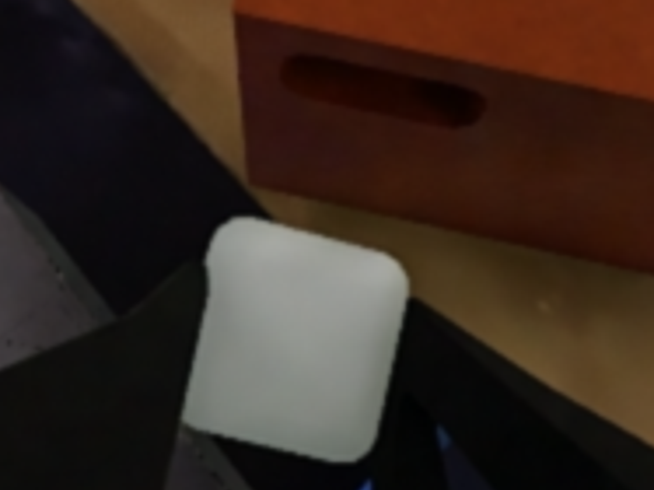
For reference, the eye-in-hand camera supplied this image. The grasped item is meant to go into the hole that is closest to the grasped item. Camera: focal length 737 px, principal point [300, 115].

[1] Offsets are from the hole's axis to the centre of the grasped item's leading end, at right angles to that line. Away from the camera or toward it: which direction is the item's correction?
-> Toward the camera.
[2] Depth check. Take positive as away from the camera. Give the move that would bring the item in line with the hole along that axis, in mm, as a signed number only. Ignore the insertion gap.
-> -3.4
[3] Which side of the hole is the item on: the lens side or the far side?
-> the far side
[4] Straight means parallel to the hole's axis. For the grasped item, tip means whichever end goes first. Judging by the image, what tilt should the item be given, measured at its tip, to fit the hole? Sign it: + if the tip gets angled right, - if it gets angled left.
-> -3°
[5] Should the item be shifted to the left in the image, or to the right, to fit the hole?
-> It should be shifted to the right.
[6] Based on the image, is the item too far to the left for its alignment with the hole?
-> Yes
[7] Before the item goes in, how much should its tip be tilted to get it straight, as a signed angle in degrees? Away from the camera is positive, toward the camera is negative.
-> +11°
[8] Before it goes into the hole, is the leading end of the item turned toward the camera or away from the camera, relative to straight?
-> toward
